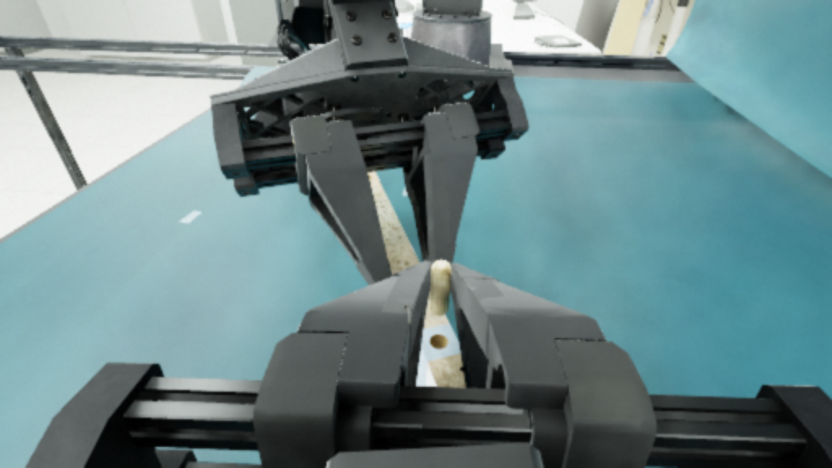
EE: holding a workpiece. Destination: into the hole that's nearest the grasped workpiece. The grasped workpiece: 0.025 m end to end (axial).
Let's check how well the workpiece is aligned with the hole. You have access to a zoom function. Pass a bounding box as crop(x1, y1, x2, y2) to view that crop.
crop(350, 250, 520, 420)
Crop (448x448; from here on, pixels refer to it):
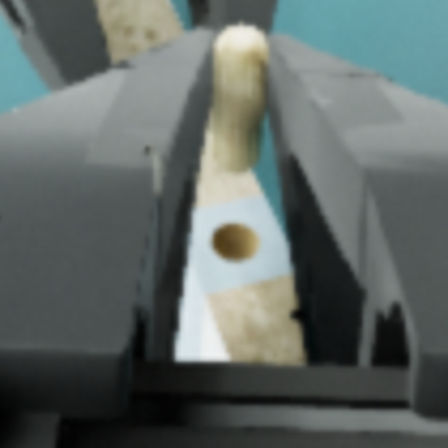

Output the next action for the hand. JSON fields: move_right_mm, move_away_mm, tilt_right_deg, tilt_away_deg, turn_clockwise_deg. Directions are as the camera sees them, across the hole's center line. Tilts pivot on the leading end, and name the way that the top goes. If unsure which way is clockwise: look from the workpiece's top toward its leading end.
{"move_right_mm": 0.6, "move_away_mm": -4.8, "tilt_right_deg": 0, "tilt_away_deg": 1, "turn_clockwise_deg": 0}

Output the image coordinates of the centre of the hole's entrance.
x=235, y=242

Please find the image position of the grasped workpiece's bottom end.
x=235, y=159

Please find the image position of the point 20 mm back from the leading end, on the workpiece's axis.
x=241, y=63

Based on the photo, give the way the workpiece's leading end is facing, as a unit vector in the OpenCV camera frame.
[-0.01, 0.81, 0.59]

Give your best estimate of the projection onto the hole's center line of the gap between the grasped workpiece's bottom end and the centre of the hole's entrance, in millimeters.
13.7 mm

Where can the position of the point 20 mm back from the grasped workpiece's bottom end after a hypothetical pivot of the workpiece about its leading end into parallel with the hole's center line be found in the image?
x=240, y=62

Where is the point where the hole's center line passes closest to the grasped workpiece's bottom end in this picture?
x=238, y=182

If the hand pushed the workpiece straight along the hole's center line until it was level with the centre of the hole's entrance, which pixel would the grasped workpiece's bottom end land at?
x=232, y=219
